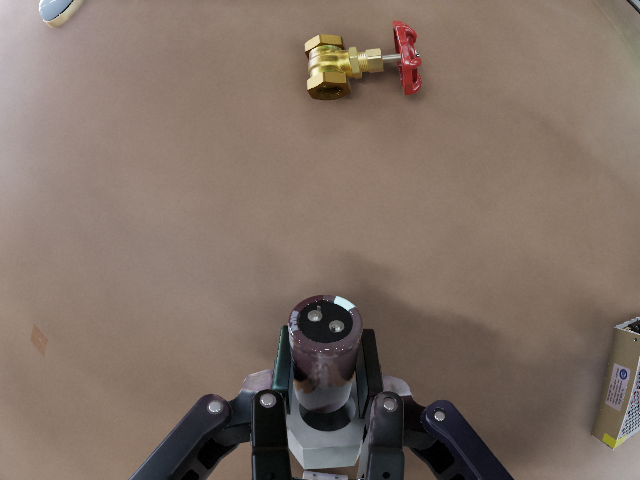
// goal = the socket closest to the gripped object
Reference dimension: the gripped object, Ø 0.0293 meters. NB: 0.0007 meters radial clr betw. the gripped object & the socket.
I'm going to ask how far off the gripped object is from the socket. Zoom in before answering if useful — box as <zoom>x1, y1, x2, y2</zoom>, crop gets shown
<zoom>220, 240, 450, 470</zoom>
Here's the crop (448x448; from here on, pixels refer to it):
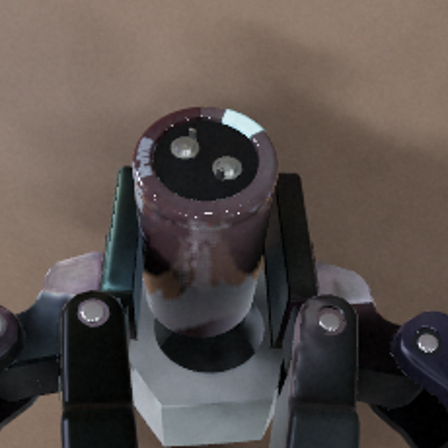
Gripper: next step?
Tilt the gripped object's back end 8 deg to the far side, pivoting on its leading end. Shift the gripped object 3 mm right and 6 mm to the near side. Then slide it straight in.
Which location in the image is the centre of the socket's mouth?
[209, 326]
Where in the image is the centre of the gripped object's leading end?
[199, 291]
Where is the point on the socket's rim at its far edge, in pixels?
[210, 283]
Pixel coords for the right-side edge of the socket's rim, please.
[264, 327]
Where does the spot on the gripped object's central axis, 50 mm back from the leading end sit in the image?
[204, 187]
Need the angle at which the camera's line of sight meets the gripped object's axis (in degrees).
26 deg
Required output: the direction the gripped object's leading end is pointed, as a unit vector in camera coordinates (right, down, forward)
[-0.01, 0.81, 0.59]
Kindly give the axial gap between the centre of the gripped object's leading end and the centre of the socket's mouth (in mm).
10 mm
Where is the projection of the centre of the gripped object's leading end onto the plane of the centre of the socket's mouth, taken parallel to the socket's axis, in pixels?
[199, 309]
